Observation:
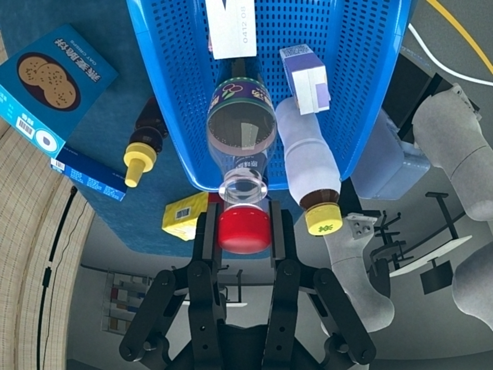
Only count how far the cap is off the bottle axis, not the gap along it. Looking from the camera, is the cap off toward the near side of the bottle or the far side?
Near side

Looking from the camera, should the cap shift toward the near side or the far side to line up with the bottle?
Far side
